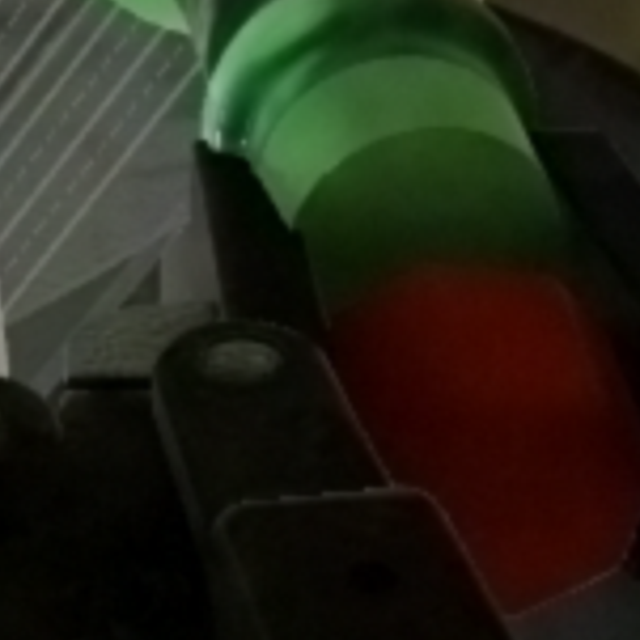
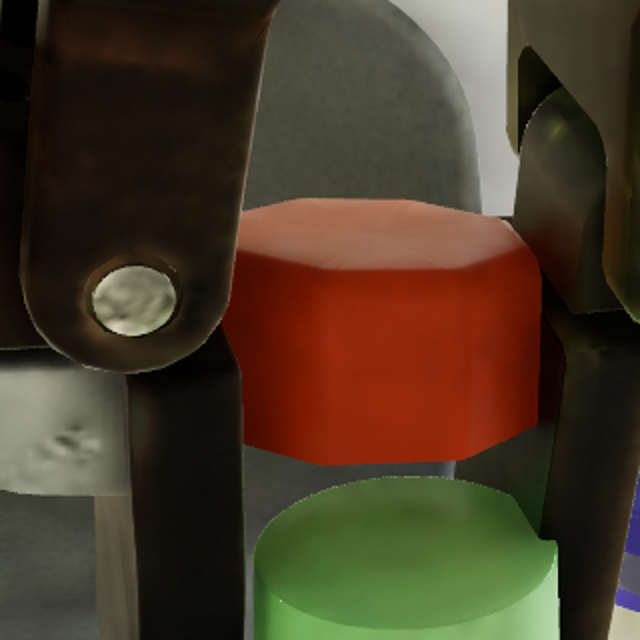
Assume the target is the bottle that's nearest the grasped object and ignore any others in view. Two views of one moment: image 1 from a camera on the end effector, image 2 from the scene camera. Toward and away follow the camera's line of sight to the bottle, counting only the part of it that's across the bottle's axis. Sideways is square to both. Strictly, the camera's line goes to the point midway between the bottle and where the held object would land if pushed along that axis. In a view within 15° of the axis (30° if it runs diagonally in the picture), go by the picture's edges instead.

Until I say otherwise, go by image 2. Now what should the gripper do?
Swing the grasped object's back end 8 deg closer to the camera, pivoting on its leading end. Shift the grasped object 2.5 mm right and 6.6 mm closer to the camera. Then slide it straight on.
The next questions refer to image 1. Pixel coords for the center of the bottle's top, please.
[423, 248]
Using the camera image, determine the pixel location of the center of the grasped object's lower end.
[453, 383]
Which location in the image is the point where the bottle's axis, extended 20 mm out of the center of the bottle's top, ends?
[497, 407]
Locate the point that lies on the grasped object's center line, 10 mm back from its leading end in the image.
[481, 481]
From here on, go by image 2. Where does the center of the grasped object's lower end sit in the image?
[369, 408]
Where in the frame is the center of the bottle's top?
[407, 546]
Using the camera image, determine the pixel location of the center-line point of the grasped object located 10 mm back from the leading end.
[370, 278]
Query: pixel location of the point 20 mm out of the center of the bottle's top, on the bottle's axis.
[403, 297]
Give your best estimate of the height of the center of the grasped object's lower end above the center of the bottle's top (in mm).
8.1 mm
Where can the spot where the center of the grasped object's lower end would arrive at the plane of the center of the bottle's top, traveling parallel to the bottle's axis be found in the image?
[372, 502]
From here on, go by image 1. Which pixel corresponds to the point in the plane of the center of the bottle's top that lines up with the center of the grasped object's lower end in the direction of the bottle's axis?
[426, 321]
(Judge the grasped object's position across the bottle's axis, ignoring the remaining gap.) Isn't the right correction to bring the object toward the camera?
Yes
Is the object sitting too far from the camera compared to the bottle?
Yes
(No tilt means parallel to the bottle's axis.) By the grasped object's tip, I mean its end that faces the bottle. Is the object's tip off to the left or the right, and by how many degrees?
The right, 6°
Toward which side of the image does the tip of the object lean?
Right
